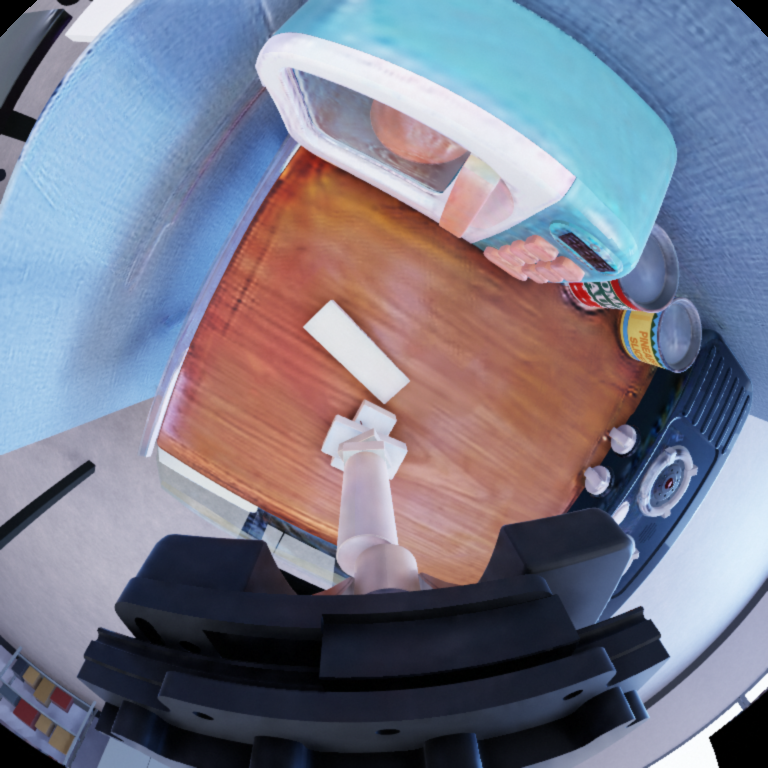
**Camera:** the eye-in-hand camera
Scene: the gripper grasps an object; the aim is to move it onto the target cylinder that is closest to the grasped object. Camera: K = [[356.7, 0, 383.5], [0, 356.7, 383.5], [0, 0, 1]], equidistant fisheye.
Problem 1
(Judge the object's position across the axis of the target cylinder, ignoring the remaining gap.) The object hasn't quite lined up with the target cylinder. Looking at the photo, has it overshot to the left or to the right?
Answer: It has overshot to the right.
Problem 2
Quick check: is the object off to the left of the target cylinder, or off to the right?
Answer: It's off to the right.
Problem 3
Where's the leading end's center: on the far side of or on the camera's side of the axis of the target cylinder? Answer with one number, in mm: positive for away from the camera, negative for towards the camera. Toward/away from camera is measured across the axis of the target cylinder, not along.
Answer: 3.6
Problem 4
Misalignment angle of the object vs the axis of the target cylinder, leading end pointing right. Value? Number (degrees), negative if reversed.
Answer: 0
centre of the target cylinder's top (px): [368, 559]
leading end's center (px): [385, 566]
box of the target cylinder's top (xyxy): [336, 535, 399, 580]
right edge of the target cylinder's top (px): [400, 558]
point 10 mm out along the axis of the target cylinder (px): [368, 573]
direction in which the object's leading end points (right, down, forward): [-0.03, -0.18, 0.98]
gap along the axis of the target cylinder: 1.9 mm
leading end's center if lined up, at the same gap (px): [368, 561]
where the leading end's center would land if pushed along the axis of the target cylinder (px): [385, 564]
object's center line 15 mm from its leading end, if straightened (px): [386, 588]
